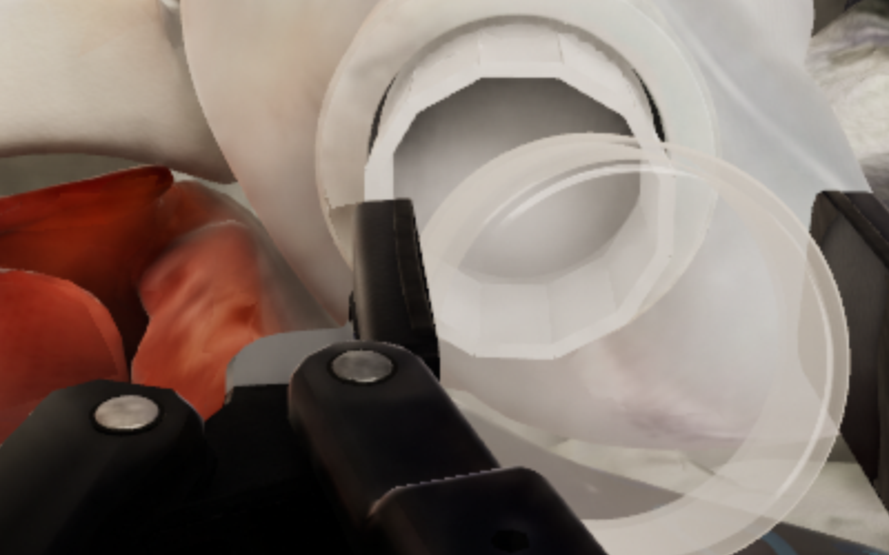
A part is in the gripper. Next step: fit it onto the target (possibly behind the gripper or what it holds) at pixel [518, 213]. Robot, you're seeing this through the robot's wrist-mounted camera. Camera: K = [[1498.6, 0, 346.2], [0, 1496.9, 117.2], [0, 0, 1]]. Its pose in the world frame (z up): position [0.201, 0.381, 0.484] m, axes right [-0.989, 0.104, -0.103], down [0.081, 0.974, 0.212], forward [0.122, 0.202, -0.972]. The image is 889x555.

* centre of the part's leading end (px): (592, 330)
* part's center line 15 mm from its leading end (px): (617, 346)
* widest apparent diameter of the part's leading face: 397 px
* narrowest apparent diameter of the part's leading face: 388 px
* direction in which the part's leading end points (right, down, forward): [-0.02, 0.02, 1.00]
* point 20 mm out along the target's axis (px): (519, 262)
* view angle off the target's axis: 16 deg
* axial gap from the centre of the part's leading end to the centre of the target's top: 16.4 mm
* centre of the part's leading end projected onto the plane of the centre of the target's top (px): (584, 285)
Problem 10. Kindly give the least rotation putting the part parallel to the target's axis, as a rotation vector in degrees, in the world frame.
[-13, 8, 0]
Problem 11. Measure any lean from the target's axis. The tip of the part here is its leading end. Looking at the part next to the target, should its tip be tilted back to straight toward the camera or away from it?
Its tip should be tilted back toward the camera.
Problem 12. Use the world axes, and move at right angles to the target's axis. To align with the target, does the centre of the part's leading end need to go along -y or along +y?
-y
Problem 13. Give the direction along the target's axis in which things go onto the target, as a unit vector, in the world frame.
[0.00, 0.00, -1.00]
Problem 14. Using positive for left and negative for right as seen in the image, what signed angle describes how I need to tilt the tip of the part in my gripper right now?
-8°
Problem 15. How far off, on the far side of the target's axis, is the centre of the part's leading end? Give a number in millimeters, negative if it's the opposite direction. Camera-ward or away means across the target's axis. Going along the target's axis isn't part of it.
10.2
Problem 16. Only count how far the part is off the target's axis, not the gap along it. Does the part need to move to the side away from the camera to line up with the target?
No
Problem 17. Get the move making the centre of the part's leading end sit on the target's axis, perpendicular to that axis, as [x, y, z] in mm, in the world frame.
[7.6, -10.0, 0.0]
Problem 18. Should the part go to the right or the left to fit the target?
It should go to the left.
